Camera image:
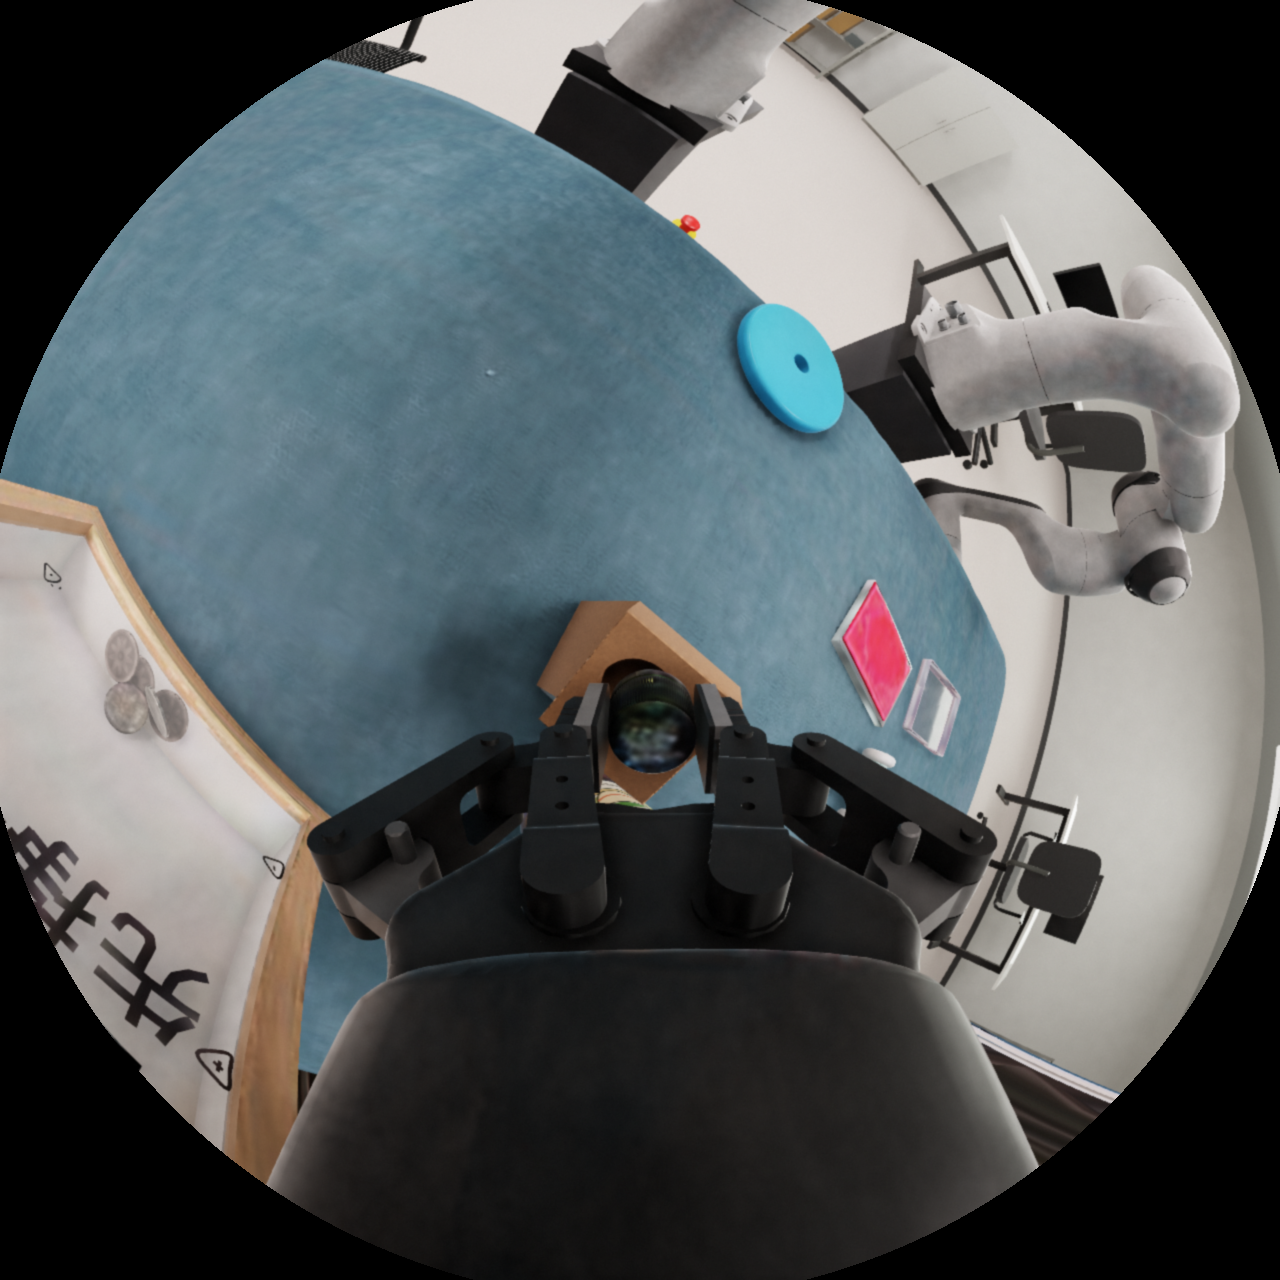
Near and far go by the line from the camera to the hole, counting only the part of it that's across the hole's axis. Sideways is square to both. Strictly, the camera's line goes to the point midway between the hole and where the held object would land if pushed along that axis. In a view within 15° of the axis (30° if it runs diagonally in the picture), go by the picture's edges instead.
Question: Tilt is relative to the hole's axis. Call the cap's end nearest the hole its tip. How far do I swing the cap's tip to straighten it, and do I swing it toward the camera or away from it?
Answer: 7°, away from the camera

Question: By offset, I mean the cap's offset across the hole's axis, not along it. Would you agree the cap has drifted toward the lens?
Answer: Yes

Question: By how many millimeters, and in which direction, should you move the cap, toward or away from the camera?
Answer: 4.6 mm away from the camera

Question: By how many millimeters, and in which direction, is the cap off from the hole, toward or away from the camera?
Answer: 4.6 mm toward the camera

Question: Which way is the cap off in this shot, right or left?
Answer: It's off to the right.

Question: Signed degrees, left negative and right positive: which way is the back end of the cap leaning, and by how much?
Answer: +14°

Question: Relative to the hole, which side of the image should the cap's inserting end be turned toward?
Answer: Right

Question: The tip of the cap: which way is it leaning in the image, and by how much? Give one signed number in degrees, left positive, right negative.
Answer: 14°
